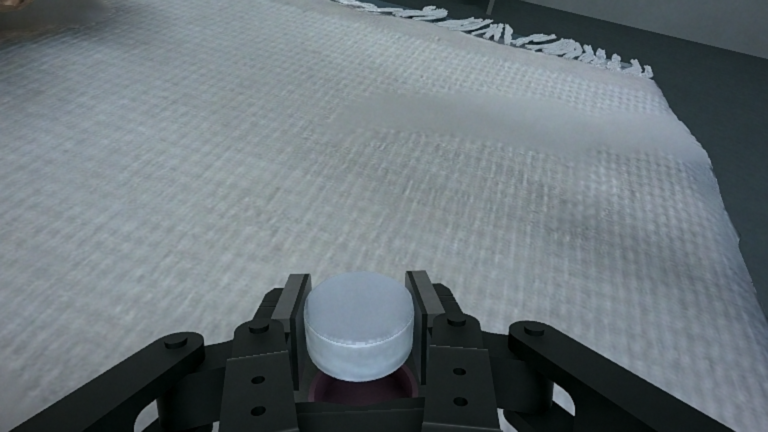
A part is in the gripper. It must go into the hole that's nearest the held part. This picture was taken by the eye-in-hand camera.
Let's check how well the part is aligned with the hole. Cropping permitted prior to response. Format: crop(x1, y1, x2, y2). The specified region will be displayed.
crop(240, 252, 420, 432)
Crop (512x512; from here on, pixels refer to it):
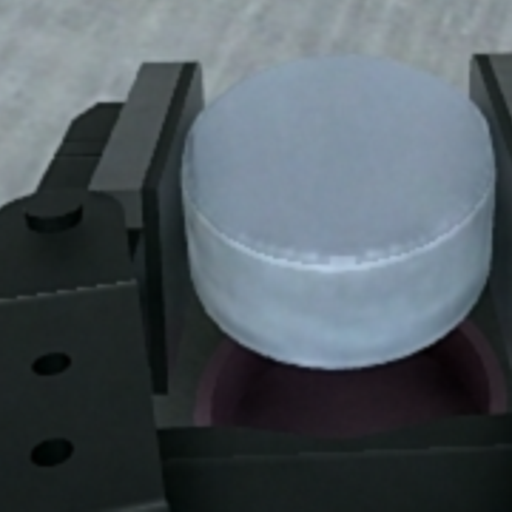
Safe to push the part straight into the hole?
Not yet. Shift the part 2.6 mm farther from the camera. Then slide it straight in.
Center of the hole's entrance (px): (351, 396)
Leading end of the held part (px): (341, 253)
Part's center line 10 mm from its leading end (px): (340, 188)
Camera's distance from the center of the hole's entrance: 17.4 cm
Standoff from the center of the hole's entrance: 27.3 mm
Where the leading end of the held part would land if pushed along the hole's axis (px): (351, 412)
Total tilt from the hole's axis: 2 degrees
